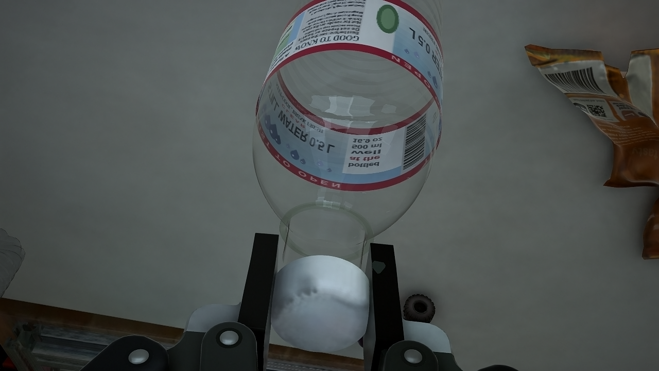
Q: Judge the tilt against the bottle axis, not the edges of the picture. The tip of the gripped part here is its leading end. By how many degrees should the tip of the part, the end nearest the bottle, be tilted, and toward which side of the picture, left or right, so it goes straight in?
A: 5.2° to the right
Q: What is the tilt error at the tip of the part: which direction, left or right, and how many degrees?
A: Left, 5.2°
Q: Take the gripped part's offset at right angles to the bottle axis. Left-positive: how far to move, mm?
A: 1.2 mm
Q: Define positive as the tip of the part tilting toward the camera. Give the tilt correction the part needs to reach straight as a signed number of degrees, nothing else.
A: 11.6
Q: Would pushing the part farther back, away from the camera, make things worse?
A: Yes
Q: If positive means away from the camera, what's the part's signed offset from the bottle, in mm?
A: +7.2 mm
